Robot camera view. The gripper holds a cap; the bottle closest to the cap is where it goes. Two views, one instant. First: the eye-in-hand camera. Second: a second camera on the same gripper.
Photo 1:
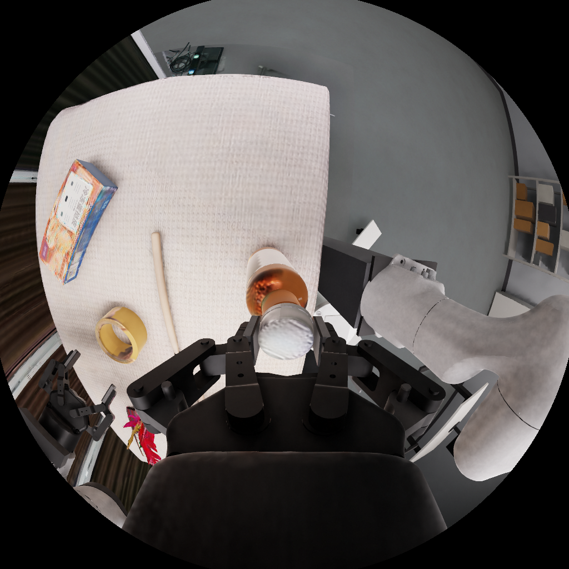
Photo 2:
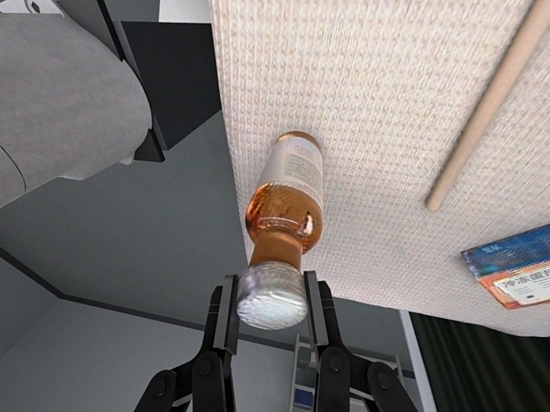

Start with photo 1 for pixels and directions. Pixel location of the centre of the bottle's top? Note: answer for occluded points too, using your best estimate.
[284, 320]

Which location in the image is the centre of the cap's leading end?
[286, 325]

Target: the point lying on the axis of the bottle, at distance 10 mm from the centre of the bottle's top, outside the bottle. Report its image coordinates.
[287, 326]

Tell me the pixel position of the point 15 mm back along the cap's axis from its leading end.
[286, 338]

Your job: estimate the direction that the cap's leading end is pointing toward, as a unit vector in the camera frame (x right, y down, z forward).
[0.01, -0.43, 0.90]

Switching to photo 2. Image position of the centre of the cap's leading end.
[271, 283]

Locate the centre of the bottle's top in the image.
[274, 272]

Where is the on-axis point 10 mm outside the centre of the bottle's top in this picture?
[270, 286]

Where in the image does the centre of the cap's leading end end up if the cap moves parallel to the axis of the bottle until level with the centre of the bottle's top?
[274, 272]

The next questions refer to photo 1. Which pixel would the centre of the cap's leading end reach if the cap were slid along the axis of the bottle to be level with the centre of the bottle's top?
[284, 320]

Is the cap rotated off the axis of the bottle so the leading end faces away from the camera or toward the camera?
Toward

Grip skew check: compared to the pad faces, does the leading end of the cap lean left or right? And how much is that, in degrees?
Left, 0.2 degrees

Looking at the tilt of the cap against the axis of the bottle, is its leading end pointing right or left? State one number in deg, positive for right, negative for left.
12.9

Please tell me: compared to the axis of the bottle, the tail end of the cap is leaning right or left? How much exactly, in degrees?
Left, 12.9 degrees

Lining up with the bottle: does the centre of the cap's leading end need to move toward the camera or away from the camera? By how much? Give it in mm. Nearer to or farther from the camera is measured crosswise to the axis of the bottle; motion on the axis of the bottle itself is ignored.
0.0 mm
